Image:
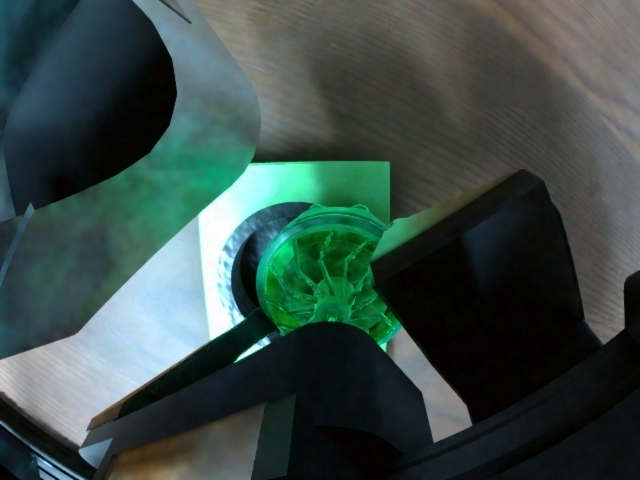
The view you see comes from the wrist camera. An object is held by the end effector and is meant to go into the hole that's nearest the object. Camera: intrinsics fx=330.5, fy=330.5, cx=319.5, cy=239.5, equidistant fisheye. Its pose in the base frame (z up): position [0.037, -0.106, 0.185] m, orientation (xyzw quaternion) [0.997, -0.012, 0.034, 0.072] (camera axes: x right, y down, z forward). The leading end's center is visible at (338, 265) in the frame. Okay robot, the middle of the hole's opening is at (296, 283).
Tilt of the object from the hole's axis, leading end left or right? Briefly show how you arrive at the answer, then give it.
Leading end at (338, 265)
30 mm back along its center line: (333, 309)
If it were straight, that would be at (351, 288)
The difference has a component of 18.0 px left
At about 3.46 px/mm, that's 18.0 / 3.46 = 5.2 mm
Its tail end leans asin(5.2 / 30) = 10° that way, so its leading end points right
=> right

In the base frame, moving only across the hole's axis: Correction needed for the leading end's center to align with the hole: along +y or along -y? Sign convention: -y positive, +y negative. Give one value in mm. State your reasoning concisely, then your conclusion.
Move right ≈ -15.9 mm, along [1.00, -0.02, 0.00]
Move toward the bottom of the picture ≈ 8.5 mm, along [-0.02, -1.00, 0.00]
y: -15.9 × -0.02 + 8.5 × -1.0 = -8.2 mm
=> 8.2

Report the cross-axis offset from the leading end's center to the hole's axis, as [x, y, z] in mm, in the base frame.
[-16.1, -8.2, 0.0]

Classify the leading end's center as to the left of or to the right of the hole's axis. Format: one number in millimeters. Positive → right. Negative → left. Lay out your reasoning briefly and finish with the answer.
Leading end at (338, 265), hole at (296, 283)
Gap along the axis ≈ 7.3 mm
Pushed straight in, it lands at (336, 261)
Its miss has a component of 40.5 px right
Scale that way ≈ 2.54 px/mm
Offset = 40.5 / 2.54 = 15.9 mm
=> 15.9

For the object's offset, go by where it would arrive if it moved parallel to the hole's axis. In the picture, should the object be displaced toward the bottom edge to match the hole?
Yes

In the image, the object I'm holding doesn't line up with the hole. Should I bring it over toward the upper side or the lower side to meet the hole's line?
lower

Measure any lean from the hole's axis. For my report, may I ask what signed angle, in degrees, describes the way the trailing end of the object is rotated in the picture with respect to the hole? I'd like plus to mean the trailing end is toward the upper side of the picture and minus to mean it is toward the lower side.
-12°

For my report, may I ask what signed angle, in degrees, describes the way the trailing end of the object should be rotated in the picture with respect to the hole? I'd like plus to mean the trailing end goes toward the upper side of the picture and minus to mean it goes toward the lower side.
+12°

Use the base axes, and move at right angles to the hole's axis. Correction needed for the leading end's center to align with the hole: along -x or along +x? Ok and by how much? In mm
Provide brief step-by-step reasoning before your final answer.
Move right ≈ -15.9 mm, along [1.00, -0.02, 0.00]
Move toward the bottom of the picture ≈ 8.5 mm, along [-0.02, -1.00, 0.00]
x: -15.9 × 1.0 + 8.5 × -0.02 = -16.1 mm
=> -x, 16.1 mm

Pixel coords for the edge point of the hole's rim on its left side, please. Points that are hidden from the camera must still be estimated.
(230, 283)

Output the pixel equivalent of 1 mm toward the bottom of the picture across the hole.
2.4

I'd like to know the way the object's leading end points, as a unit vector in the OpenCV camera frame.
[0.11, -0.35, 0.93]

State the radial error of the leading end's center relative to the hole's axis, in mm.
18.0 mm

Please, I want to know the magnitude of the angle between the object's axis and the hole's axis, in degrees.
16°
